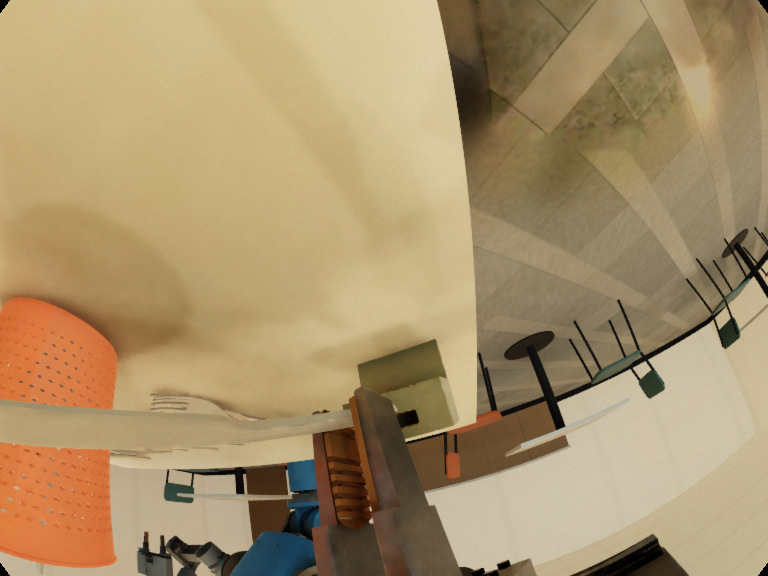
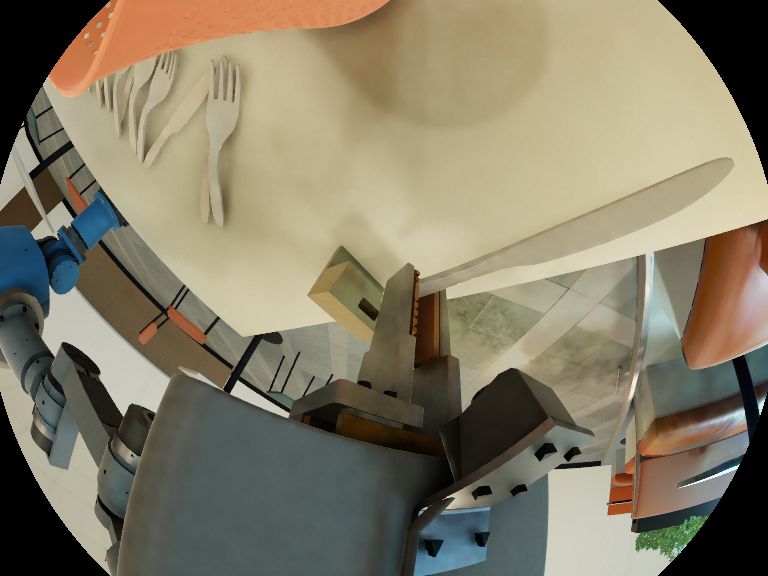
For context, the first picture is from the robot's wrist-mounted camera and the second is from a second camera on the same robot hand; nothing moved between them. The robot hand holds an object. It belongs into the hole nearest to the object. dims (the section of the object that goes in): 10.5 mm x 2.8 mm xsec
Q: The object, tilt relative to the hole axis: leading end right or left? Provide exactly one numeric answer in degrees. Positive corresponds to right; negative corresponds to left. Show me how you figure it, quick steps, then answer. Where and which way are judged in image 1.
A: Leading end at (393, 409)
50 mm back along its center line: (316, 423)
If it were straight, that would be at (344, 416)
The difference has a component of 29.5 px left
At about 3.18 px/mm, that's 29.5 / 3.18 = 9.3 mm
Its tail end leans asin(9.3 / 50) = 11° that way, so its leading end points right
Final answer: 11
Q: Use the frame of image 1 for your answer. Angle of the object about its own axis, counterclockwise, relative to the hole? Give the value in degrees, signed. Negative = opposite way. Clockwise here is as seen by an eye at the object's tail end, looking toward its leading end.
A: 18
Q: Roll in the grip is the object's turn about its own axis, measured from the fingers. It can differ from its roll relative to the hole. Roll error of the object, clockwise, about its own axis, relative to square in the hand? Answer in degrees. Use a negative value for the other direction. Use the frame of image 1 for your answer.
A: -8
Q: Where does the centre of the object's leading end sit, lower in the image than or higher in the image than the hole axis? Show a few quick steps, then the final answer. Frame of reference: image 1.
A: Leading end at (393, 409), hole at (401, 420)
Gap along the axis ≈ 9.1 mm
Pushed straight in, it lands at (399, 409)
Its miss has a component of 11.2 px up in the image
Scale that way ≈ 2.2 px/mm
Offset = 11.2 / 2.2 = 5.1 mm
Final answer: higher
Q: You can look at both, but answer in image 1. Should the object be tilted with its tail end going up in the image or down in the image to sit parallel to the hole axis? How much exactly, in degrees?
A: 3° up
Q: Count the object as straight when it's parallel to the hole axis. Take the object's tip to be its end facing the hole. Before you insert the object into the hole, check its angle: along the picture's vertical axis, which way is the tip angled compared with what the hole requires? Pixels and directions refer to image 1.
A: Up
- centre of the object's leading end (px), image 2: (383, 301)
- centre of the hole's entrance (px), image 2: (368, 309)
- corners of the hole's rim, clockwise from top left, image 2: (363, 296), (379, 312), (374, 321), (357, 306)
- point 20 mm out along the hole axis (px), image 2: (391, 307)
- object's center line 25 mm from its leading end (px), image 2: (408, 292)
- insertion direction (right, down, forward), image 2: [-0.63, 0.10, 0.77]
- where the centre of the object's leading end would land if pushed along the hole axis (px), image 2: (373, 302)
